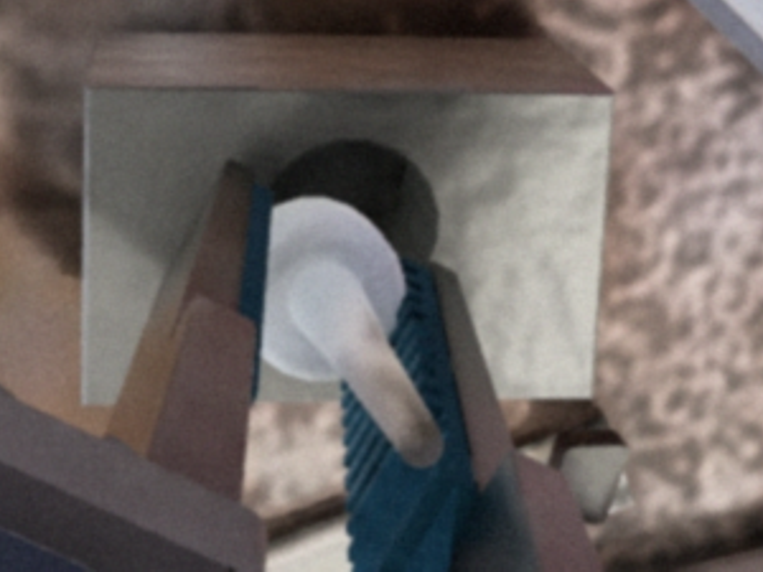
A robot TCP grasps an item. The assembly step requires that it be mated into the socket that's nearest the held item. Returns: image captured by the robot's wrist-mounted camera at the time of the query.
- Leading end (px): x=309, y=275
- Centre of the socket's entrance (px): x=349, y=226
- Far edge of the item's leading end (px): x=330, y=353
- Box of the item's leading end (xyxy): [230, 196, 387, 355]
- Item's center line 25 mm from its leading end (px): x=336, y=316
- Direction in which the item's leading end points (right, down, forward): [-0.14, 0.06, 0.99]
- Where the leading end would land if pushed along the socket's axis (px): x=308, y=268

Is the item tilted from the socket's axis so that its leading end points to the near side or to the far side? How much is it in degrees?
Far side, 11.7°

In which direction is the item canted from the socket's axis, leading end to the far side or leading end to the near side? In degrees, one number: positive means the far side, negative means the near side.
11.7

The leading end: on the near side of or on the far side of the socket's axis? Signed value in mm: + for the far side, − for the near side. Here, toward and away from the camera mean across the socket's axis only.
3.9

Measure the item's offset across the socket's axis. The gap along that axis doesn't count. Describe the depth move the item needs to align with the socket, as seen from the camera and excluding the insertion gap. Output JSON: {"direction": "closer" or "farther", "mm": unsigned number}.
{"direction": "closer", "mm": 3.9}
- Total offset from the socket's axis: 7.4 mm
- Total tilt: 12.7°
